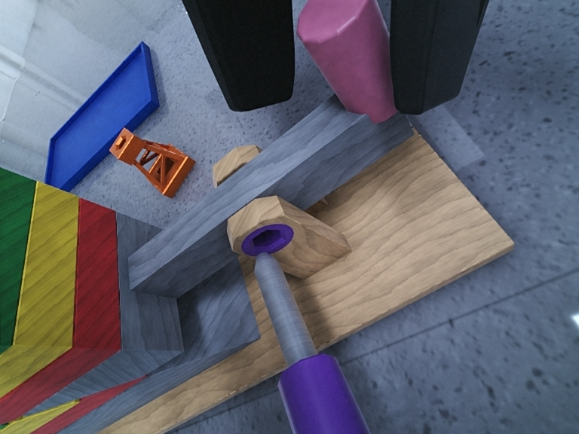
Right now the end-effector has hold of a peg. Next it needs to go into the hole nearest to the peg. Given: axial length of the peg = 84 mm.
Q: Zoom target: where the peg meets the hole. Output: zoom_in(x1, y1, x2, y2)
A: zoom_in(150, 150, 340, 340)
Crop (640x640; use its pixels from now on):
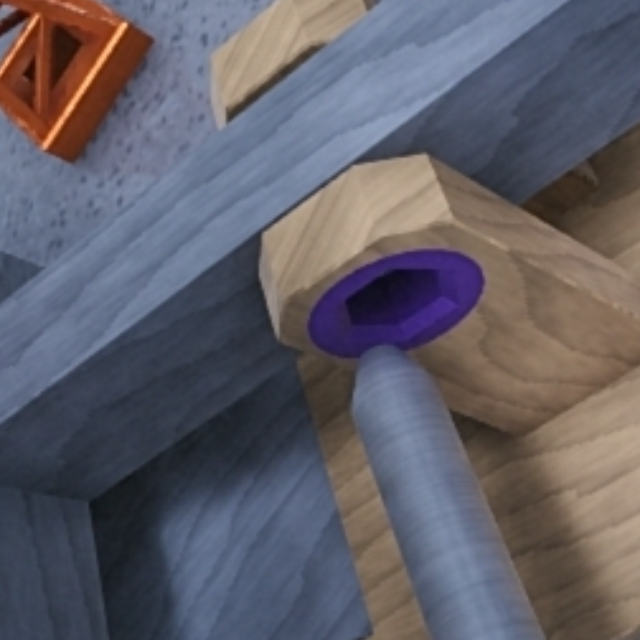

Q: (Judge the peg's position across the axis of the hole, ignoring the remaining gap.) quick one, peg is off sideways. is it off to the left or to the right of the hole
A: to the left

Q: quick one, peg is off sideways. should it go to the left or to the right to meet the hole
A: to the right

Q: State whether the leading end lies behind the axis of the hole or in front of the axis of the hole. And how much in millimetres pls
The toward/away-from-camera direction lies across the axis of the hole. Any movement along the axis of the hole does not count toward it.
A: Behind, 2.2 mm

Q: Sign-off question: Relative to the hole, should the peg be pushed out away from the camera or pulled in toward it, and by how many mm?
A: In toward the camera, 2.2 mm

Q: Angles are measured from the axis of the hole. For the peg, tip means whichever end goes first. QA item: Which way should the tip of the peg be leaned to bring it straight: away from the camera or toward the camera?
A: The tip should be leaned 9° toward the camera.

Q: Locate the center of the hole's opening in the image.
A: (397, 304)

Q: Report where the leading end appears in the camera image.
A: (378, 357)

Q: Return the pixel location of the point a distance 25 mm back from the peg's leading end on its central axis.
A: (471, 597)

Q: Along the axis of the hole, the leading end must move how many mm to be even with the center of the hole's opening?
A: 3.4 mm

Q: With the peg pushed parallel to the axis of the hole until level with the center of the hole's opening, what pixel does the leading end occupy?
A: (368, 327)

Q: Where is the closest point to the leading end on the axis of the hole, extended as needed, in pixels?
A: (408, 334)
